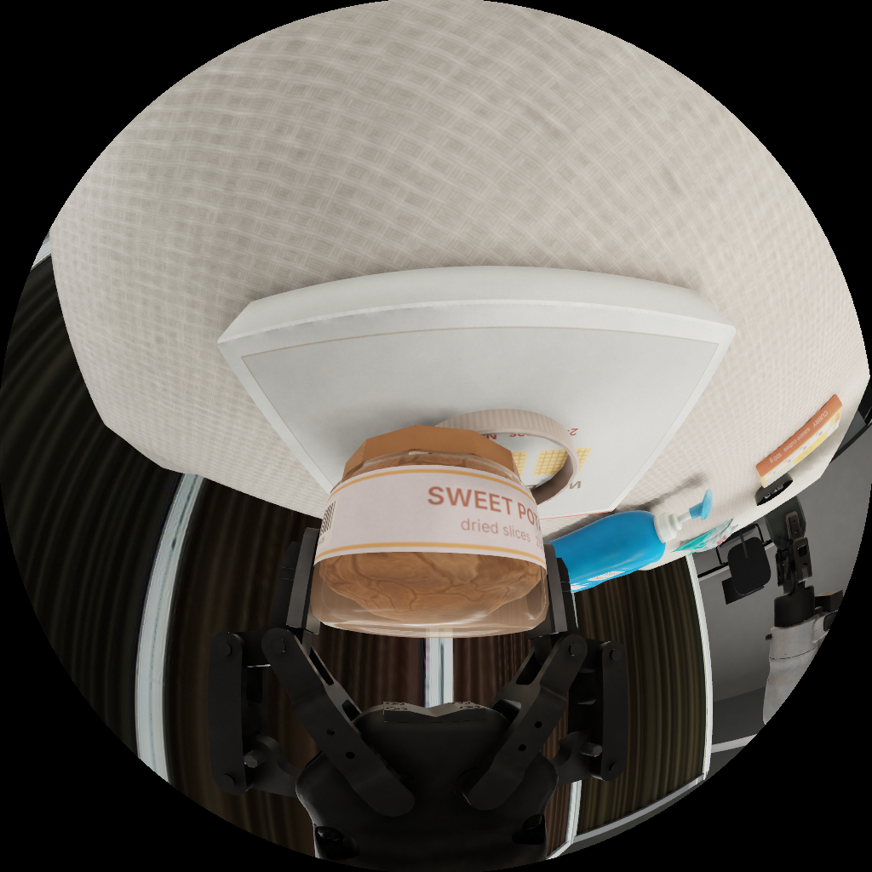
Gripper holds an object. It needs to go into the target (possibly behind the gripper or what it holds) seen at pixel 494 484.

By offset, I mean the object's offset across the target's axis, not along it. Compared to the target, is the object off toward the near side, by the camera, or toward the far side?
Toward the near side, 12.4 mm.
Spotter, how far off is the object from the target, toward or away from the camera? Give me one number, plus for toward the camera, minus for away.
+12.4 mm
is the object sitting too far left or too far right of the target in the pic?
too far left
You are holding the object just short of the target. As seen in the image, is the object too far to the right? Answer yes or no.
No
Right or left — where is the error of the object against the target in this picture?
Left
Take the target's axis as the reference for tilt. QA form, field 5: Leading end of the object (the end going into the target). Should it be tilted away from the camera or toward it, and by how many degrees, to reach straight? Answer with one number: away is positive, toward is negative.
-2°
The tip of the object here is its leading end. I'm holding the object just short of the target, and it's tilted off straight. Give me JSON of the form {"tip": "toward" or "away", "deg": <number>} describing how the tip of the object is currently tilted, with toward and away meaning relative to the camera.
{"tip": "away", "deg": 2}
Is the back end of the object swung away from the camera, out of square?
No
